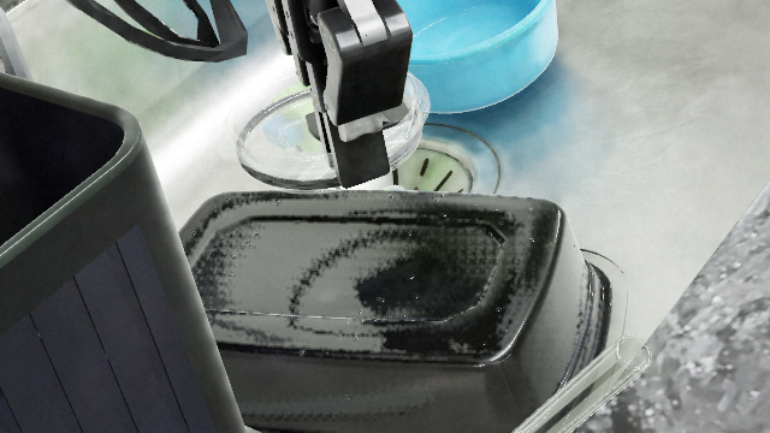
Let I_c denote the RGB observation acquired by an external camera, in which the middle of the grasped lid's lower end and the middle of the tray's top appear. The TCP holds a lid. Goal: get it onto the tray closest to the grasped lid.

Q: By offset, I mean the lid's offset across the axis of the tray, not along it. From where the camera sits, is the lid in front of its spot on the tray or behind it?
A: behind
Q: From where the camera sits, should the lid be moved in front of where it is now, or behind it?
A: in front
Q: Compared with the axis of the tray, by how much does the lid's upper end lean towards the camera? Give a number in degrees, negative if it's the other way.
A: -2
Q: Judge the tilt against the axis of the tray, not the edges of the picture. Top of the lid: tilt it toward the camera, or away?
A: Toward
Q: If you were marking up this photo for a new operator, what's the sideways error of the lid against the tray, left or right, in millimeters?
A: Right, 11.1 mm
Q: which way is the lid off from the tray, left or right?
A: right
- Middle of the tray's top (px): (340, 265)
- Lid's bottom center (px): (331, 142)
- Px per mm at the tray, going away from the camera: 1.4
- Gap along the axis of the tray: 37.4 mm
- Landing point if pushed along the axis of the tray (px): (350, 210)
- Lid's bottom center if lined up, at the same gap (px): (319, 196)
